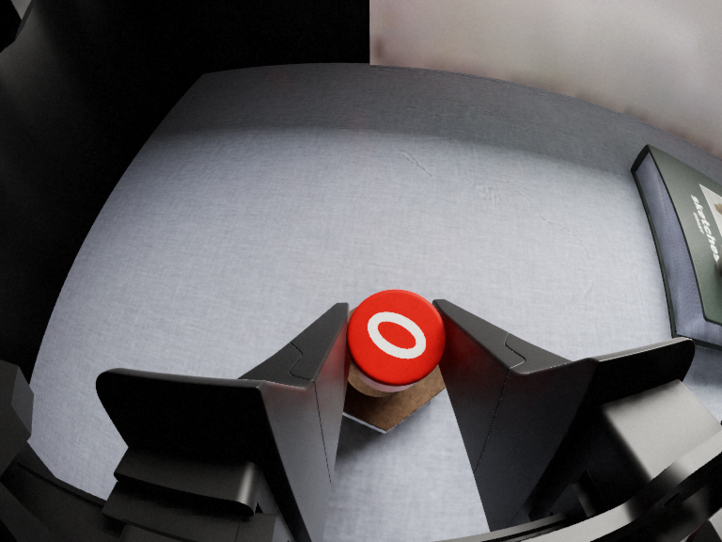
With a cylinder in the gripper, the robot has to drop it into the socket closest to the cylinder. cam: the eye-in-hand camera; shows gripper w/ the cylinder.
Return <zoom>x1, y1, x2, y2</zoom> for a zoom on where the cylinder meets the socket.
<zoom>320, 290, 480, 450</zoom>
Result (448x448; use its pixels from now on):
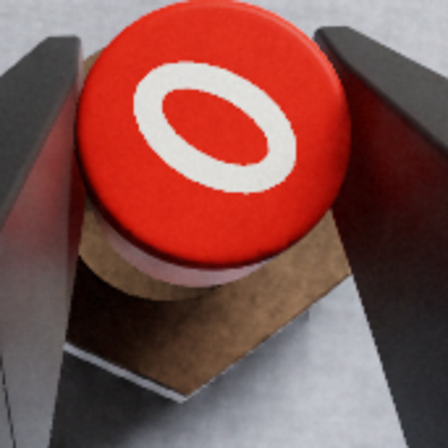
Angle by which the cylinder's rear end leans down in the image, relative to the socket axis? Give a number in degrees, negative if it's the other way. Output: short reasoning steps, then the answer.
Bottom at (197, 178)
20 mm back along its center line: (208, 146)
If it were straight, that would be at (207, 128)
The difference has a component of 17.8 px down in the image
At about 8.66 px/mm, that's 17.8 / 8.66 = 2.1 mm
Its rear end leans asin(2.1 / 20) = 6° that way, so its bottom points up in the image
=> 6
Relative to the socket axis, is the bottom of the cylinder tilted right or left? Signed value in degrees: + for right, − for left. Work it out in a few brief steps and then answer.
Bottom at (197, 178)
20 mm back along its center line: (208, 146)
If it were straight, that would be at (207, 128)
The difference has a component of 0.0 px right
At about 9.1 px/mm, that's 0.0 / 9.1 = 0.0 mm
Its rear end leans asin(0.0 / 20) = 0° that way
=> 0
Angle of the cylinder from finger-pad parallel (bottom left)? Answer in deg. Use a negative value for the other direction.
-1
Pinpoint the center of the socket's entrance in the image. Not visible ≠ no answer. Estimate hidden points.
(166, 197)
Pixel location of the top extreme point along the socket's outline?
(164, 99)
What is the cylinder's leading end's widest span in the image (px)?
217 px
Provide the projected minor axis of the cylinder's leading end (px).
212 px
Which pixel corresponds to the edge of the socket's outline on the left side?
(62, 197)
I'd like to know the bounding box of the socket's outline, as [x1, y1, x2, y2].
[62, 99, 270, 300]
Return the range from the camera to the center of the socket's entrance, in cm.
13.2 cm
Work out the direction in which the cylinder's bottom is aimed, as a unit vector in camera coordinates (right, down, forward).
[0.03, 0.41, 0.91]
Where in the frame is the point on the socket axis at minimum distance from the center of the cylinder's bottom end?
(169, 174)
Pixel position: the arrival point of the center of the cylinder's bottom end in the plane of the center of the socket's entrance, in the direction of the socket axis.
(192, 200)
